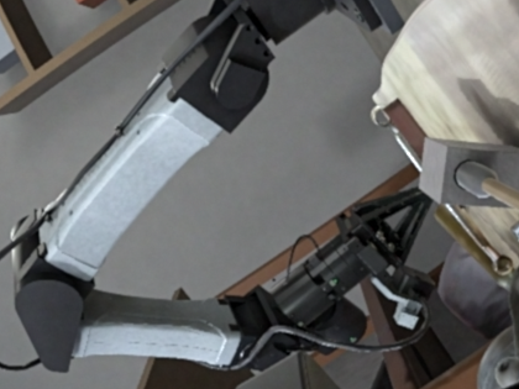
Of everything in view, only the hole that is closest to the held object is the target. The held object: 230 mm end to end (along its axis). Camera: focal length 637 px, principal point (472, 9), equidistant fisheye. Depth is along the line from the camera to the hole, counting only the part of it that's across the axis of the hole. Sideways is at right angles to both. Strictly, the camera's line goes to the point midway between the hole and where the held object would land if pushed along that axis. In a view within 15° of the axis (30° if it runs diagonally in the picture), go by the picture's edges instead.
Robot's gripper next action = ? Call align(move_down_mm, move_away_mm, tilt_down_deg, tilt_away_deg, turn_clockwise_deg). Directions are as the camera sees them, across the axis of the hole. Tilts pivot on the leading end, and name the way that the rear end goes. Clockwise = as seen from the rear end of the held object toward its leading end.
align(0.1, 0.2, 0, -1, 0)
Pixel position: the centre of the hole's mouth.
(469, 175)
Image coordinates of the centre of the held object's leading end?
(469, 175)
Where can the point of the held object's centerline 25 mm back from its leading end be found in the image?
(486, 184)
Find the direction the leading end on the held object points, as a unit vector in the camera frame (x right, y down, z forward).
[-0.31, 0.08, 0.95]
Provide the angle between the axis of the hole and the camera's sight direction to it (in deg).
19.8
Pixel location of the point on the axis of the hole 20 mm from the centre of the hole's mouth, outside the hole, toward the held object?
(482, 181)
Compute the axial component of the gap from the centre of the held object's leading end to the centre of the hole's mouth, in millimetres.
1
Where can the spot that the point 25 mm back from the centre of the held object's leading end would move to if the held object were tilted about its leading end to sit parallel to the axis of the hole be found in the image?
(486, 183)
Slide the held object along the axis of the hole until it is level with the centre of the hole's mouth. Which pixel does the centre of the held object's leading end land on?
(468, 174)
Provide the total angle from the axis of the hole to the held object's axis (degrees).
0.8
